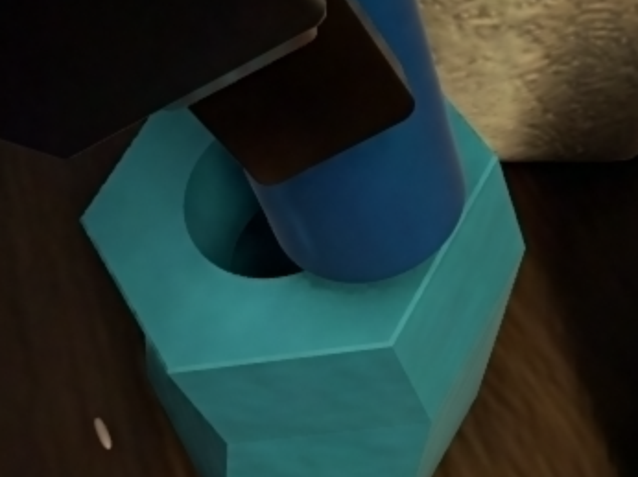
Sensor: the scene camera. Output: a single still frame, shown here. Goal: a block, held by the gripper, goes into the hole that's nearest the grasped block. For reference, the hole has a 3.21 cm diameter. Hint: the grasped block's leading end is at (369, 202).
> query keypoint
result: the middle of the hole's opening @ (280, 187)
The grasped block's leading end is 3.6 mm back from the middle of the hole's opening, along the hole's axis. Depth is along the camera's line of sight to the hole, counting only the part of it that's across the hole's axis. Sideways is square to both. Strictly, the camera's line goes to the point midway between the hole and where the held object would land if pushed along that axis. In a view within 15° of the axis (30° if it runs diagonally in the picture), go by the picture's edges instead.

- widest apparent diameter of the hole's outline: 206 px
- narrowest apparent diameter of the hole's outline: 163 px
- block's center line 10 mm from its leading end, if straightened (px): (352, 166)
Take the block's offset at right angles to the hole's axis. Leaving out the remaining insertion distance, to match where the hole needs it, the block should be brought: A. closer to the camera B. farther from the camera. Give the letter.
B
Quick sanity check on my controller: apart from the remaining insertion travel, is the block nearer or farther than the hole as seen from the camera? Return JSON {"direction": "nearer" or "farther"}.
{"direction": "nearer"}
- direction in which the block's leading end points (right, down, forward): [0.24, 0.57, 0.79]
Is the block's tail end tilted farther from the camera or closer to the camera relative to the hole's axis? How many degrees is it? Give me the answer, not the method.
farther, 3°
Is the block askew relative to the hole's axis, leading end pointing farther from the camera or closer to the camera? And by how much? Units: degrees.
closer, 3°
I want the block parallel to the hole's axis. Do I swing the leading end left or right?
right
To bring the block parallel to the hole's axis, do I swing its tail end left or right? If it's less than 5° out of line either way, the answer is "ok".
ok
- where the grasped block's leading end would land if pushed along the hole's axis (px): (375, 214)
